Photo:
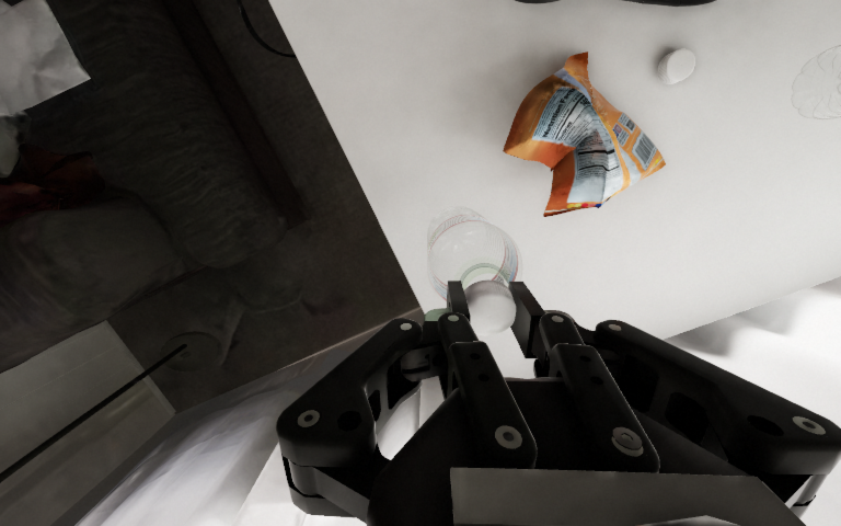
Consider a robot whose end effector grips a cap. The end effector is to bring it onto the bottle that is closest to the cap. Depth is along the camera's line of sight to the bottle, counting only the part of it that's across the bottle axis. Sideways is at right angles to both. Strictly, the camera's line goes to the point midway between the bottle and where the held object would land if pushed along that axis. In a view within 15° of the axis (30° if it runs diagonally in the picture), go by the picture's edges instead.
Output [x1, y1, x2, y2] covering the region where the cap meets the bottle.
[410, 230, 520, 340]
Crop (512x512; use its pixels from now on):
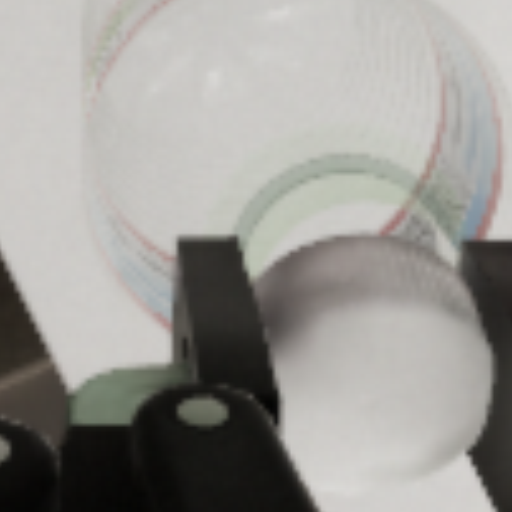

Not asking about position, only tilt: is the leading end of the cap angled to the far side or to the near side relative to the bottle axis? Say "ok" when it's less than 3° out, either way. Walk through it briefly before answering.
Leading end at [352, 337]
10 mm back along its center line: [368, 396]
If it were straight, that would be at [368, 374]
The difference has a component of 20.8 px to the far side
At about 8.91 px/mm, that's 20.8 / 8.91 = 2.3 mm
Its rear end leans asin(2.3 / 10) = 13° that way, so its leading end points to the near side
Answer: Near side

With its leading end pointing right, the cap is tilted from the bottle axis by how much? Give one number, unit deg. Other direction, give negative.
6

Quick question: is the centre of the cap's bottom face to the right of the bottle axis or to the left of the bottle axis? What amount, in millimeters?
2.3 mm left

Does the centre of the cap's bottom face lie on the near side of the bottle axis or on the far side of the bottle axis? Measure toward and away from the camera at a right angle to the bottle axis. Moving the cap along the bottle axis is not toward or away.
Far side

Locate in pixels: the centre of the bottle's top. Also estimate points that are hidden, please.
[344, 271]

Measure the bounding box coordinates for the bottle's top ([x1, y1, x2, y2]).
[226, 156, 463, 381]

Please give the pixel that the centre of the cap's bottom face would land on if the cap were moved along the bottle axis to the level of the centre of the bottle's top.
[331, 291]
